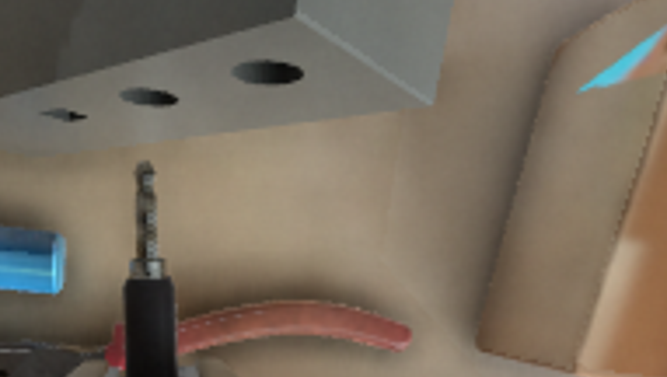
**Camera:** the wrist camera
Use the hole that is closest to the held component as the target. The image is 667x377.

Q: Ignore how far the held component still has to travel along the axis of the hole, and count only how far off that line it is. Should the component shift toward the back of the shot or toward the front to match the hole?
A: Toward the back
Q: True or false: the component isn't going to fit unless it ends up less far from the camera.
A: False
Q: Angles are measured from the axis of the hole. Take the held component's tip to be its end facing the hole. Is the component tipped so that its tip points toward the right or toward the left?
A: Its tip points toward the left.
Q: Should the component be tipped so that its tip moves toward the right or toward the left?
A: Its tip should move toward the right.
